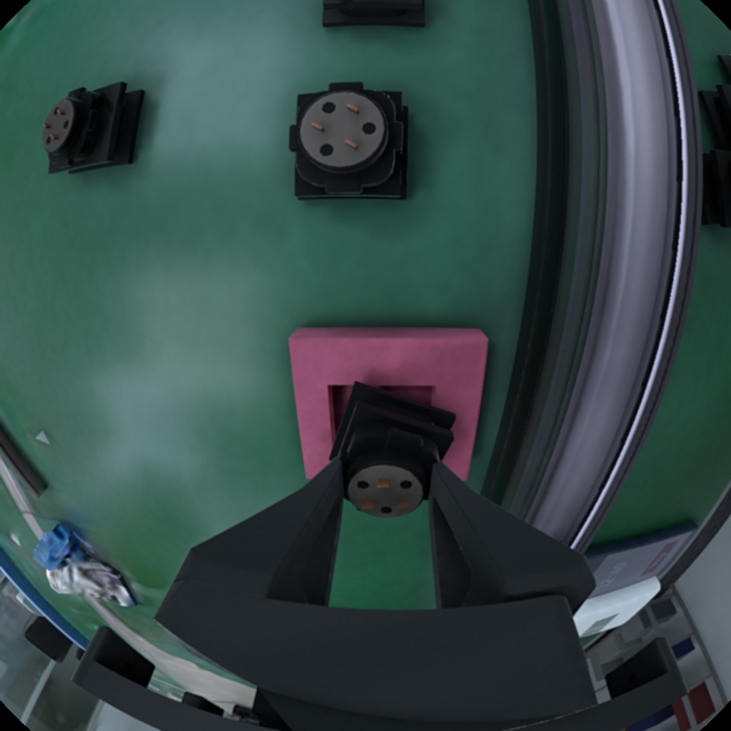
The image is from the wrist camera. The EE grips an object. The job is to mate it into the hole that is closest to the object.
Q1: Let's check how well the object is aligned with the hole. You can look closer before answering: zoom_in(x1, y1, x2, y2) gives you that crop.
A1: zoom_in(280, 330, 500, 550)
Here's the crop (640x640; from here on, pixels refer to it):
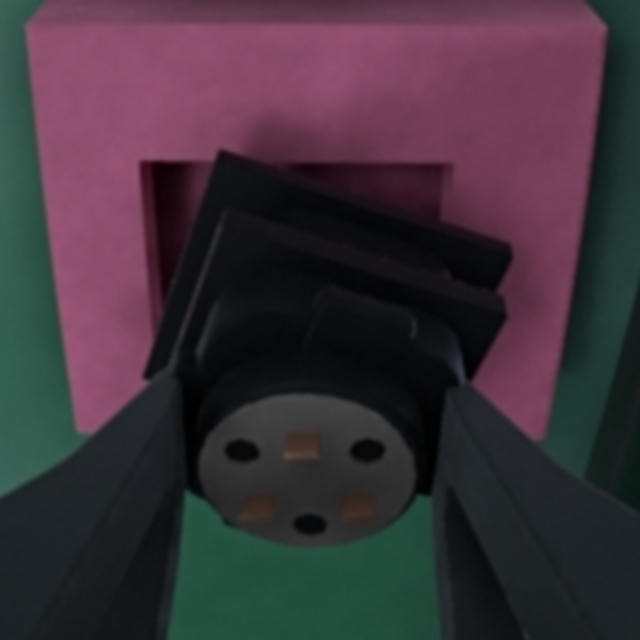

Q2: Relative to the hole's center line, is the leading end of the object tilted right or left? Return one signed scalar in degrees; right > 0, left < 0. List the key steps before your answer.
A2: Leading end at (320, 309)
30 mm back along its center line: (309, 446)
If it were straight, that would be at (319, 444)
The difference has a component of 9.8 px left
At about 8.1 px/mm, that's 9.8 / 8.1 = 1.2 mm
Its tail end leans asin(1.2 / 30) = 2° that way, so its leading end points right
Final answer: 2

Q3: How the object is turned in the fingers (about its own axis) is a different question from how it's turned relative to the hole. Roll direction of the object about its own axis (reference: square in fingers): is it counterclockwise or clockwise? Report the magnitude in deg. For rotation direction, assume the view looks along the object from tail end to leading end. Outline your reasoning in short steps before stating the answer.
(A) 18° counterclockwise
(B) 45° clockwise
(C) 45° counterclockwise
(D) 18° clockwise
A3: Across its leading end, its midline runs from (179, 264) to (456, 350)
Square in the fingers, that would run from (173, 300) to (467, 314)
So it's rolled about 18° clockwise
Final answer: D

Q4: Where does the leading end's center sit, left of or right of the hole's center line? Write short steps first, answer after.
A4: Leading end at (320, 309), hole at (295, 286)
Gap along the axis ≈ 6.2 mm
Pushed straight in, it lands at (320, 286)
Its miss has a component of 24.9 px right
Scale that way ≈ 6.5 px/mm
Offset = 24.9 / 6.5 = 3.8 mm
Final answer: Right

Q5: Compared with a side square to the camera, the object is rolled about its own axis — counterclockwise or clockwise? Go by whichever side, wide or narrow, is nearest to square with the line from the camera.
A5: Clockwise

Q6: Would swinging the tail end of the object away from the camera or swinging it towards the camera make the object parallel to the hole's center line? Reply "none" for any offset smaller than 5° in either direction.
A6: none

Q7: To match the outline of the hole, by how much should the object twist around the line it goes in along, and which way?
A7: Anticlockwise, 19°.

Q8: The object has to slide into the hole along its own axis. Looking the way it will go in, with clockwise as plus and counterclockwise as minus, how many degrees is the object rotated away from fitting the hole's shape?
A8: +19°
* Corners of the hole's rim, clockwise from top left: (138, 159), (454, 162), (433, 394), (157, 390)
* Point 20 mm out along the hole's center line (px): (291, 366)
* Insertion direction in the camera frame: [0.06, -0.39, 0.92]
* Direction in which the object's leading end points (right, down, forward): [0.10, -0.39, 0.91]
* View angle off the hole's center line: 33°
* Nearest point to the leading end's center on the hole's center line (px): (294, 309)
